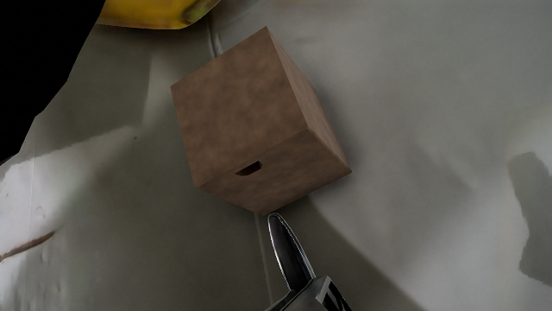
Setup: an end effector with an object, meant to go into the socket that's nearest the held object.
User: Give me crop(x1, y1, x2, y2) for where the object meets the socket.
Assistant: crop(180, 100, 390, 310)
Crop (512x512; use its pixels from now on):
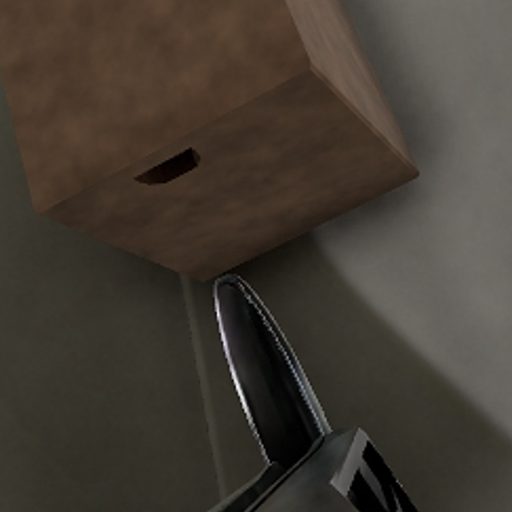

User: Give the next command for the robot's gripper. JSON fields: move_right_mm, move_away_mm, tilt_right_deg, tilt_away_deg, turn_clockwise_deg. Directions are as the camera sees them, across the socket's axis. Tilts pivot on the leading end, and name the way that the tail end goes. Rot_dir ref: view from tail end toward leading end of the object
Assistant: {"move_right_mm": -2.5, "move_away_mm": 8.8, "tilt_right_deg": -5, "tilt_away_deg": -7, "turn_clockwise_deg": 0}
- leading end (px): (229, 277)
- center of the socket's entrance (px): (171, 169)
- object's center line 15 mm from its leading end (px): (285, 407)
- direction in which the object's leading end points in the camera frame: [-0.39, -0.85, 0.34]
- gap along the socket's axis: 19.2 mm
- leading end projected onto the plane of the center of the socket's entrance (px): (180, 131)
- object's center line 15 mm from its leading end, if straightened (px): (272, 409)
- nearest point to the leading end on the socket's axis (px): (216, 309)
